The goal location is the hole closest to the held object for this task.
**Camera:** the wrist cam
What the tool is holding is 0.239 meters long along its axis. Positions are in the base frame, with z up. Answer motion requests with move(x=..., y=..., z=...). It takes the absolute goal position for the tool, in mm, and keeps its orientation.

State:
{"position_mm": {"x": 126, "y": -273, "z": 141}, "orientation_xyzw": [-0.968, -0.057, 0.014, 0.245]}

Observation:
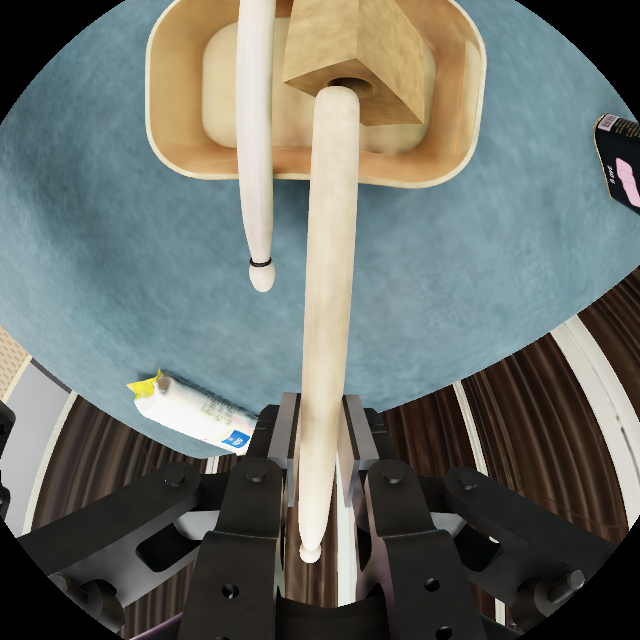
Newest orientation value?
[-0.968, -0.057, 0.014, 0.245]
